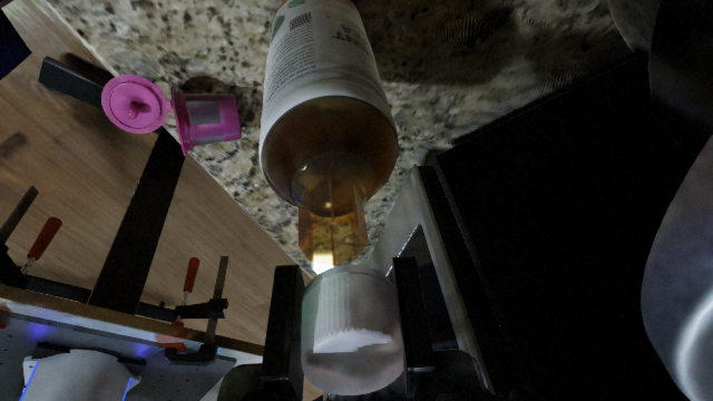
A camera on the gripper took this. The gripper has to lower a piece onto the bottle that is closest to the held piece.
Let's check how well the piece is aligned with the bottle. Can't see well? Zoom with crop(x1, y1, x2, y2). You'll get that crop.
crop(230, 150, 470, 390)
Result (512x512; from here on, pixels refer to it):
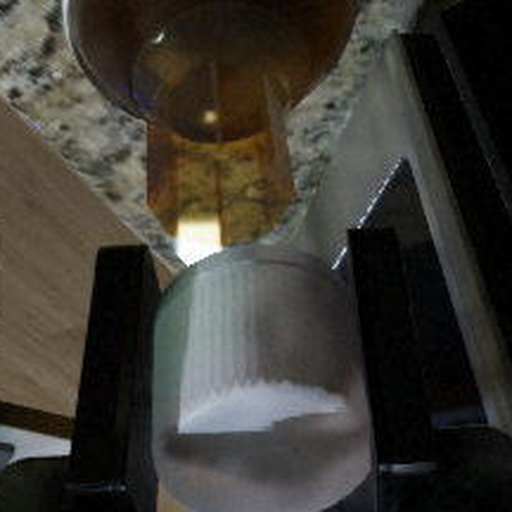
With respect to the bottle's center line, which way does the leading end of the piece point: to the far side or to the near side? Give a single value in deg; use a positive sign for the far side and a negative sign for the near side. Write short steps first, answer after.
If it were straight, the piece would be seen about 57° from end-on
It's seen about 48° from end-on
Its back end leans 57 - 48 = 9° to the near side, so its leading end points to the far side
Answer: 9
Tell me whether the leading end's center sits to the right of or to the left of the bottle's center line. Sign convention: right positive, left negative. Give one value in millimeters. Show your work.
Leading end at [254, 317], bottle at [222, 201]
Gap along the axis ≈ 24.6 mm
Pushed straight on, it lands at [240, 196]
Its miss has a component of 19.2 px right
Scale that way ≈ 5.78 px/mm
Offset = 19.2 / 5.78 = 3.3 mm
Answer: 3.3
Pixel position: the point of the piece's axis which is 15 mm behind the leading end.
[263, 400]
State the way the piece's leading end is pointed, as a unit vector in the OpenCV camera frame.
[-0.10, -0.57, 0.82]
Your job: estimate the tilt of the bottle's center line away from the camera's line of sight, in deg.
49
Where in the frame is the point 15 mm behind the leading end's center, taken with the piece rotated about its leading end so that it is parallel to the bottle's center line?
[264, 409]
